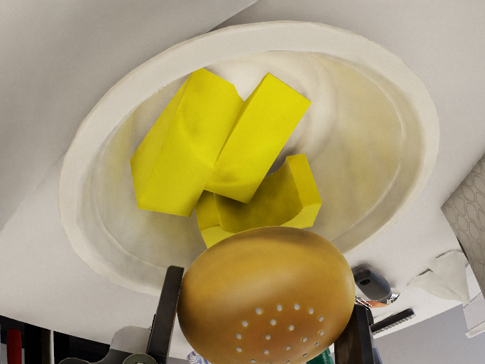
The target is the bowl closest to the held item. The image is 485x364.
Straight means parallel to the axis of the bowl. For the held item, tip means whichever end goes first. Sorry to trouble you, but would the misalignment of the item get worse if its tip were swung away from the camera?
Yes
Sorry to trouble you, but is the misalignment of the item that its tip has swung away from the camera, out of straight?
Yes
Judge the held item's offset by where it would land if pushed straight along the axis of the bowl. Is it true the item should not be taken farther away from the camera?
Yes
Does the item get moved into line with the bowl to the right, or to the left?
right
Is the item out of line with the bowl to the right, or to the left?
left
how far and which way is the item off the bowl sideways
9.3 mm left
